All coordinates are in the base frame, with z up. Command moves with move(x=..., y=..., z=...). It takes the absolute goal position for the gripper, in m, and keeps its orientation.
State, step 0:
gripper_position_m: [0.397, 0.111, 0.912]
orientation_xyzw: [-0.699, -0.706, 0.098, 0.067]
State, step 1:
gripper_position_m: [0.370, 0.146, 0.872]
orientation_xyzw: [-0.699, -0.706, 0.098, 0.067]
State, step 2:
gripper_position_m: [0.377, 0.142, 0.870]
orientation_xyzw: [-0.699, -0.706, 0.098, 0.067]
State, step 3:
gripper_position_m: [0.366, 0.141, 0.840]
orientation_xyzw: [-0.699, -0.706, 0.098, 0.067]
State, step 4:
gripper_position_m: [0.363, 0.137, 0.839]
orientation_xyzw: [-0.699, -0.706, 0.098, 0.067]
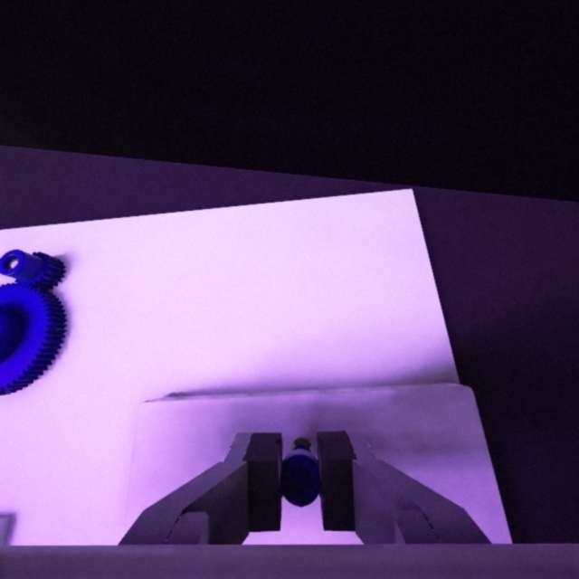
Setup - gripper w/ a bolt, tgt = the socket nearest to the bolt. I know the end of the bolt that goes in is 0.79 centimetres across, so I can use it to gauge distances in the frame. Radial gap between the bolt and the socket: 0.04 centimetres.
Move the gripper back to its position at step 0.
move(x=0.397, y=0.111, z=0.912)
